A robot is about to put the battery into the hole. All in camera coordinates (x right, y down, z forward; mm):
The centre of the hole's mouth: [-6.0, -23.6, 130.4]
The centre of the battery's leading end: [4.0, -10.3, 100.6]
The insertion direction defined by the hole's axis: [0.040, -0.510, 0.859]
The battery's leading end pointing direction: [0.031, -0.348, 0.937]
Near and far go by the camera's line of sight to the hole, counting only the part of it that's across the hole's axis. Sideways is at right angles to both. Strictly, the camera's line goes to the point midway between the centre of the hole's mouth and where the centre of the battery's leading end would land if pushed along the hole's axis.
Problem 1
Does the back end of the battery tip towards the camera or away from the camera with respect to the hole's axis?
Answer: towards
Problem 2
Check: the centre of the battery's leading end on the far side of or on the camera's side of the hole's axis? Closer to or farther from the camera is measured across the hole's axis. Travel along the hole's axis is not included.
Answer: camera's side
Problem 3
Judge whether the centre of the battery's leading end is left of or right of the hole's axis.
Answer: right
